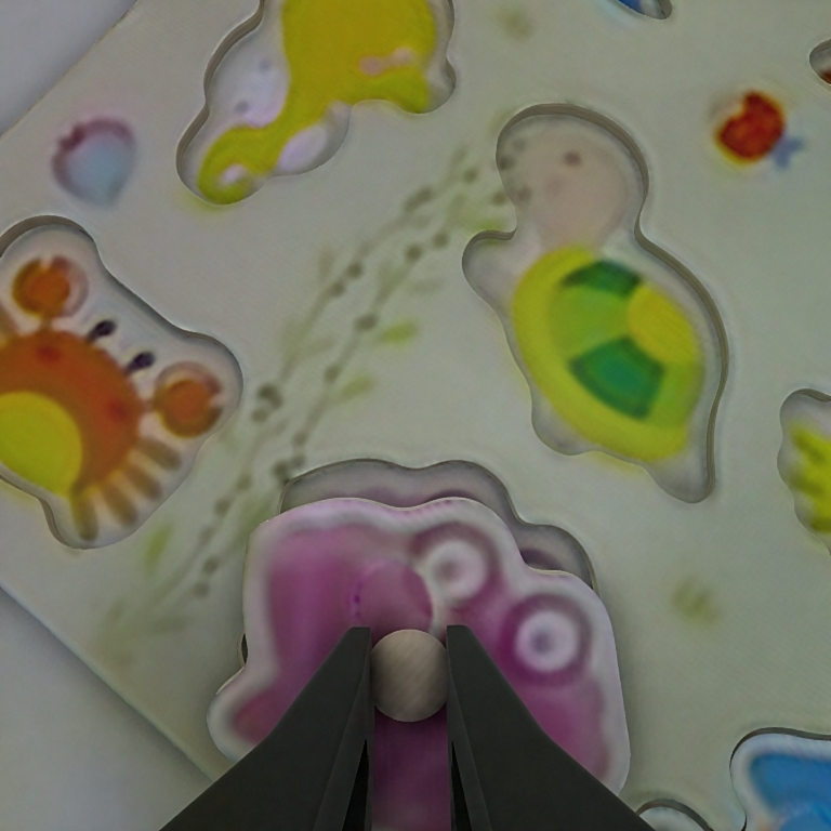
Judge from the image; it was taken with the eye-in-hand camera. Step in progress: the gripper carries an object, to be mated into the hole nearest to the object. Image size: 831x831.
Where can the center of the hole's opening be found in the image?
(430, 616)
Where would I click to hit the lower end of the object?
(422, 673)
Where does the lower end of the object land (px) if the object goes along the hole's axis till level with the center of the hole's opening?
(420, 665)
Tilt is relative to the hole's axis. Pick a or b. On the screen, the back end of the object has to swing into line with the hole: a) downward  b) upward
b
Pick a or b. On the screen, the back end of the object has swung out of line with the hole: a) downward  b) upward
a
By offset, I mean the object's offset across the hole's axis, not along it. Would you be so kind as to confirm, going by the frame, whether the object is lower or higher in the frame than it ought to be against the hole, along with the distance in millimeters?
Lower, 7.9 mm
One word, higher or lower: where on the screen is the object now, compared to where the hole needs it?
lower
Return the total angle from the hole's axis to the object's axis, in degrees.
13°
